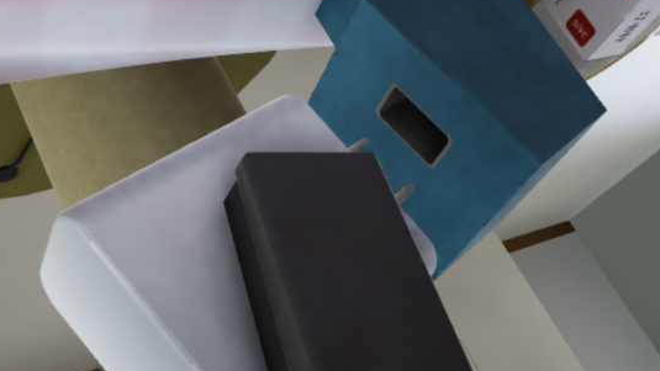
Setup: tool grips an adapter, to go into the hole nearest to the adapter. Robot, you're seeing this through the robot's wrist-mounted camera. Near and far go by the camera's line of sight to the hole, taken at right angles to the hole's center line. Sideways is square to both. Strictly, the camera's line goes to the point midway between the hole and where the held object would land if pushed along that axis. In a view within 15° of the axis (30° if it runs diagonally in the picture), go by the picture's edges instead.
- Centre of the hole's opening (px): (413, 126)
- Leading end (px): (384, 170)
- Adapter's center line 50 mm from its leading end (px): (201, 294)
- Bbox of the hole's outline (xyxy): [377, 85, 450, 166]
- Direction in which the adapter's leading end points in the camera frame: [0.62, -0.43, 0.66]
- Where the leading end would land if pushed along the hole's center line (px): (429, 140)
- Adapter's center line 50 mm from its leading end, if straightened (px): (199, 289)

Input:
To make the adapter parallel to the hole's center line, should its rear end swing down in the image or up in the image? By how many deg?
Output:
Up, 1°

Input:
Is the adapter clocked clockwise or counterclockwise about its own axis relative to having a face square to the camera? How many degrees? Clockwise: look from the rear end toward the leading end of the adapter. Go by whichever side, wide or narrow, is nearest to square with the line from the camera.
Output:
Counterclockwise, 14°

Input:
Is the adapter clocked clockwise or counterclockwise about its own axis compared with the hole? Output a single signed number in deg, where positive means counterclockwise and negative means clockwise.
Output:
-1

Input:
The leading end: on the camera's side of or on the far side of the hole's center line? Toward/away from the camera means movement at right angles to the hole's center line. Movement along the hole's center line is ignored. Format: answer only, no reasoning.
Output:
Camera's side

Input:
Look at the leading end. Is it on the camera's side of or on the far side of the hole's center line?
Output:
Camera's side

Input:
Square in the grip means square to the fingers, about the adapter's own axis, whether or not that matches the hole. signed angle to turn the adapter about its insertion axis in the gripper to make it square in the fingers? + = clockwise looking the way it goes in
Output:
+3°
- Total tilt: 1°
